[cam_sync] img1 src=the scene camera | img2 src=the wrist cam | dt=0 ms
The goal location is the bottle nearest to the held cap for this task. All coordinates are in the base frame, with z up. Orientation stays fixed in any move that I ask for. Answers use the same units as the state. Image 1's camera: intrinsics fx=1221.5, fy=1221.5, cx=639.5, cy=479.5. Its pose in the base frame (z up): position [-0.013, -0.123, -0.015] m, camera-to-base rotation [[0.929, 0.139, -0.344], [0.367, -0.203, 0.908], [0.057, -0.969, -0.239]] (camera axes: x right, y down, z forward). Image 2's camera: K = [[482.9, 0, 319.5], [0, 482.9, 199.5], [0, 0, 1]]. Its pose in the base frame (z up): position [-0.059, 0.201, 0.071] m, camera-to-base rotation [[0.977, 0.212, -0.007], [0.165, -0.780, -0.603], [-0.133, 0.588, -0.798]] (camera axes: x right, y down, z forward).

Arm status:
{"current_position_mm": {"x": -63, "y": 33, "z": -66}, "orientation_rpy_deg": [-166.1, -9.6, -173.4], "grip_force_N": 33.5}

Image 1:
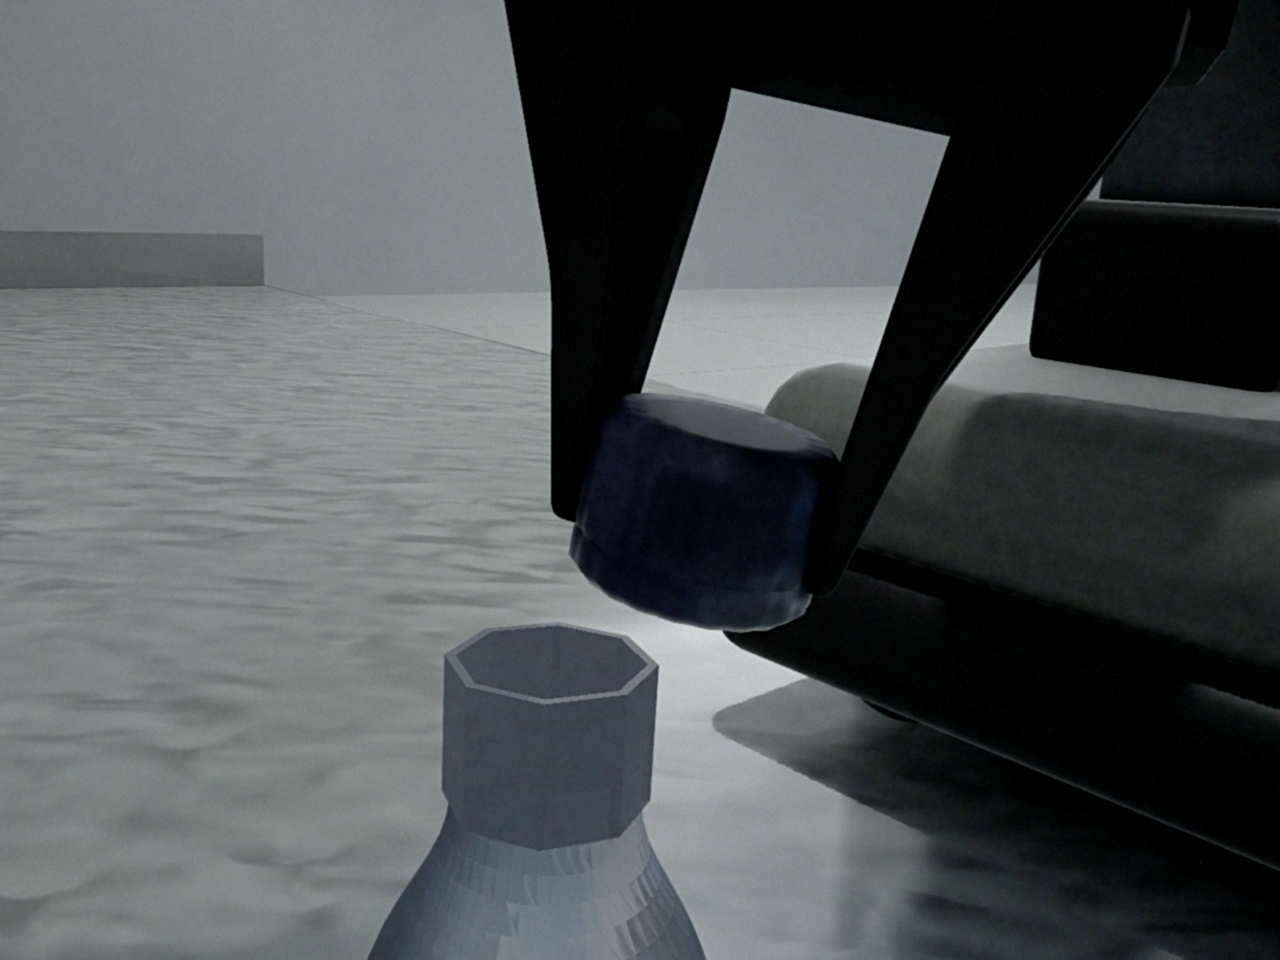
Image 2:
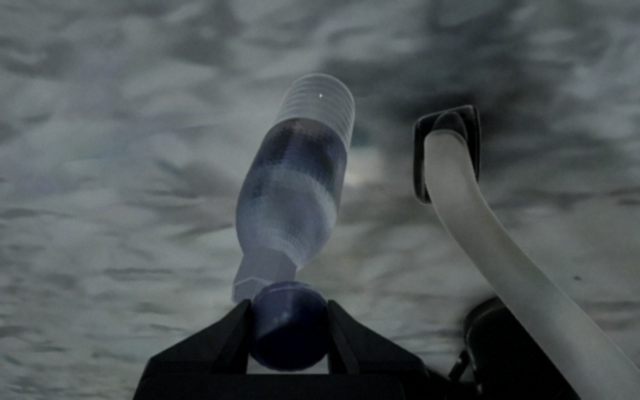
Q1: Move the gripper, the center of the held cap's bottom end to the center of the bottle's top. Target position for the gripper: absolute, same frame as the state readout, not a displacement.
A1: {"x": -78, "y": 21, "z": -76}
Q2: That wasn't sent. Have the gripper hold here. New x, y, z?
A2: {"x": -63, "y": 33, "z": -66}
